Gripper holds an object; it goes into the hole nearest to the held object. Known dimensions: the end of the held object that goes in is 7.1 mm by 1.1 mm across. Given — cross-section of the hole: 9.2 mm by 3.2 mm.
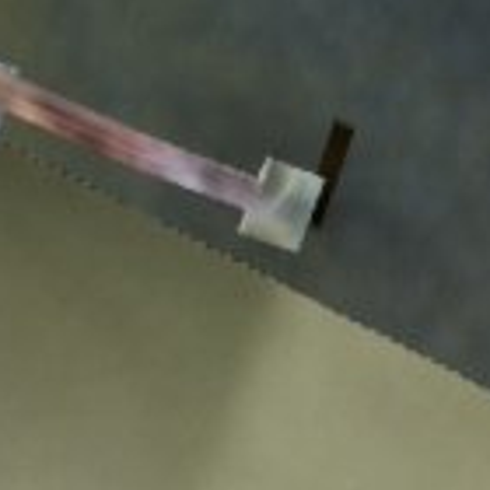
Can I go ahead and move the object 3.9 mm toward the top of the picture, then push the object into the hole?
Not yet. Tilt the object's back end 3 degrees toward the bottom of the picture, pivoting on its leading end. Then make that move, and slide it straight in.
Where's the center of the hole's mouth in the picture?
(327,175)
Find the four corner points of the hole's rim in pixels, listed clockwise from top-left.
(334,122), (354,130), (319,228), (301,219)
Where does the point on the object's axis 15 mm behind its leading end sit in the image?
(176,163)
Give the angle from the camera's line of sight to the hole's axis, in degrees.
54 degrees
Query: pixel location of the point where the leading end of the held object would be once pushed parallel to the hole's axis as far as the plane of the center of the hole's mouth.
(316,217)
